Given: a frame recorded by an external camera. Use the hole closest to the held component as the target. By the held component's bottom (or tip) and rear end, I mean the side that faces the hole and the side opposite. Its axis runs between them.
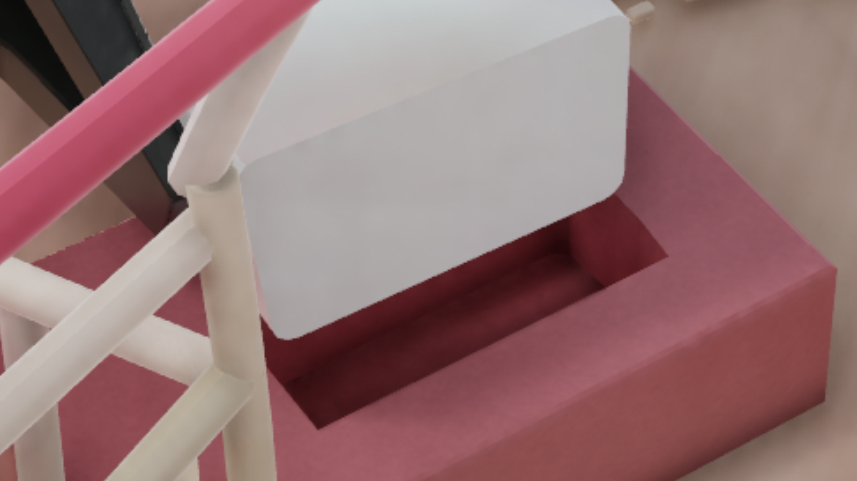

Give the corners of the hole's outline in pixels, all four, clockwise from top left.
(219,309), (568,146), (673,254), (317,430)
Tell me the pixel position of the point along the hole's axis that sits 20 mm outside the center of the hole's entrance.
(445,168)
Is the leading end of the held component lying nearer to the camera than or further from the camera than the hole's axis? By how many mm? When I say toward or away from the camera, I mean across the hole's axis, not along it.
Nearer, 0.6 mm
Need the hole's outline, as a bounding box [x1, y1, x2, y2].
[219, 146, 673, 430]
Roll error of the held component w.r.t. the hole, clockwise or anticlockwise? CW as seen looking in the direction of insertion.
Clockwise
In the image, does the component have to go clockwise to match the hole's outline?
No.
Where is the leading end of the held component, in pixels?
(403,215)
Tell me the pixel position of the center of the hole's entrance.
(448,281)
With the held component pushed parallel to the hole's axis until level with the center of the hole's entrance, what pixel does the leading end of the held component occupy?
(407,286)
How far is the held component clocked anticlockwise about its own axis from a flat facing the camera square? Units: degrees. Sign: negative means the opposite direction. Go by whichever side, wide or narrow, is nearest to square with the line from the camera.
28
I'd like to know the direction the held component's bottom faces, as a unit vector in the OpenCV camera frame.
[-0.01, 0.71, 0.70]
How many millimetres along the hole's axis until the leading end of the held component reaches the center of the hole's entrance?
12.8 mm
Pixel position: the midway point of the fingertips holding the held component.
(391,120)
